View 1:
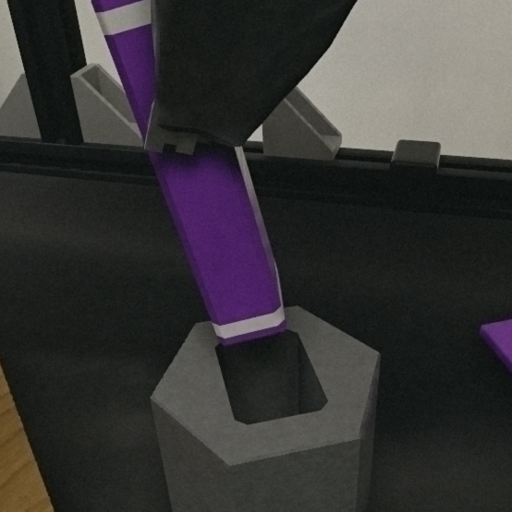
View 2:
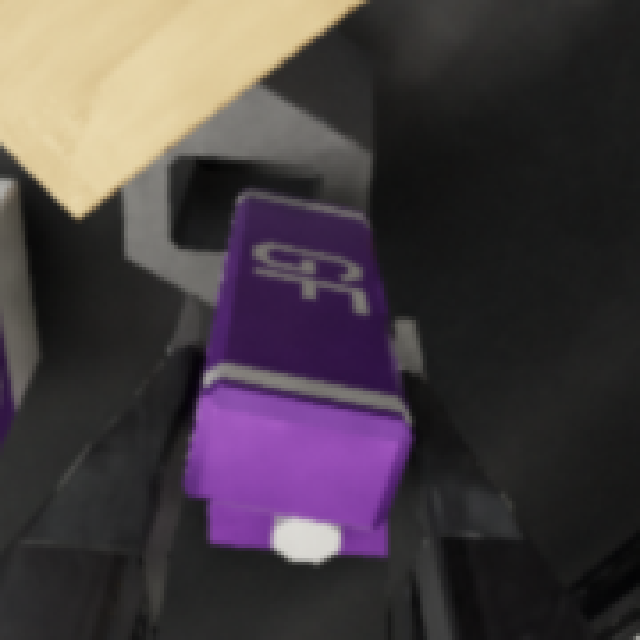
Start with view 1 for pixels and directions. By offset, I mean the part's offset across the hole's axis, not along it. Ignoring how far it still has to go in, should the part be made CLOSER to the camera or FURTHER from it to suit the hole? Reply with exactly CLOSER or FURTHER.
CLOSER
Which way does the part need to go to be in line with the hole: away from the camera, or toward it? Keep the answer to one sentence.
It needs to go toward the camera.
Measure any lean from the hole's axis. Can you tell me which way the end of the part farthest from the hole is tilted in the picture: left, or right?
Left
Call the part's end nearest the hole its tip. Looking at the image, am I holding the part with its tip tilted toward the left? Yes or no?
No
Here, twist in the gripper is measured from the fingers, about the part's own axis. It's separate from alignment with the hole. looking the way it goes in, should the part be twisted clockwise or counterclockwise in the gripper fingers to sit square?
counterclockwise
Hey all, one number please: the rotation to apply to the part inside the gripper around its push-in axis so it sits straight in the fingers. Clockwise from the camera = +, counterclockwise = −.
-6.9°
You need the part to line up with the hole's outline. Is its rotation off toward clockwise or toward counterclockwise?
It's off toward clockwise.
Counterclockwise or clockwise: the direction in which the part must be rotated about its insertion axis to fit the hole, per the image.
counterclockwise
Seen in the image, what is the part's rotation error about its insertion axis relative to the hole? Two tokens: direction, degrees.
clockwise 9.4
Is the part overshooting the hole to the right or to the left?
left
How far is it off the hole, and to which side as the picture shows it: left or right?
2.4 mm to the left
